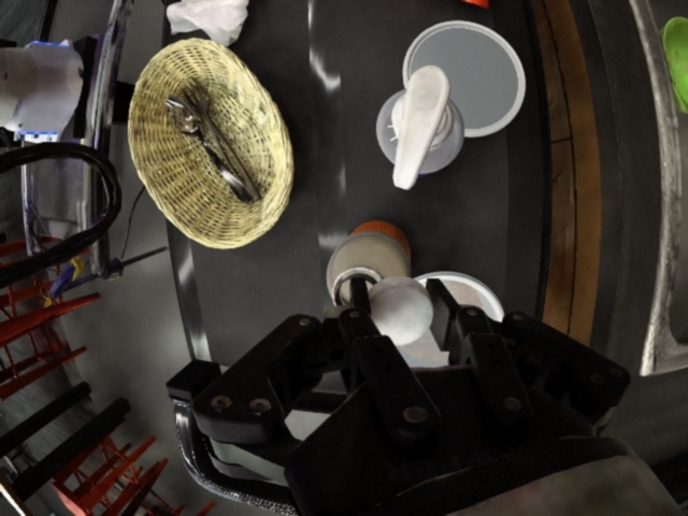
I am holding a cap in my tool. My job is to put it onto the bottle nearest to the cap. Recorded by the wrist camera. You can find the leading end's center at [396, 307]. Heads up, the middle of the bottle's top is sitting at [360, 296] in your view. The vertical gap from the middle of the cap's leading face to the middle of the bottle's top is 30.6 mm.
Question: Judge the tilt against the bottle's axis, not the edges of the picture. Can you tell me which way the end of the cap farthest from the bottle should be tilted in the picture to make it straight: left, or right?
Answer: Left

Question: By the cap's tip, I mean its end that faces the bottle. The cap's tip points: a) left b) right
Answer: a

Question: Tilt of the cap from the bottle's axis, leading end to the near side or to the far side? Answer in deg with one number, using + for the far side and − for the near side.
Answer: -8

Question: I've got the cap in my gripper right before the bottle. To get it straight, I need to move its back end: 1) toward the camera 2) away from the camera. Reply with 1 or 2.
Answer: 1

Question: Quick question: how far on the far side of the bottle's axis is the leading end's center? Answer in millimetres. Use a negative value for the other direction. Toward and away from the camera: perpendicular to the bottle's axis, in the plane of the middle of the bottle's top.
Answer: -11.1

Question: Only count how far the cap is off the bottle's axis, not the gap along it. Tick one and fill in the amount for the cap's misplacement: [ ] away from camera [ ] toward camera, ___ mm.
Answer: Toward camera, 11.1 mm
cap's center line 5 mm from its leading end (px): [398, 313]
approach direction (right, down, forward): [0.19, -0.22, 0.96]
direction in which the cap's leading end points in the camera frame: [0.02, -0.40, 0.92]
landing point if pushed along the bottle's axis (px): [398, 288]
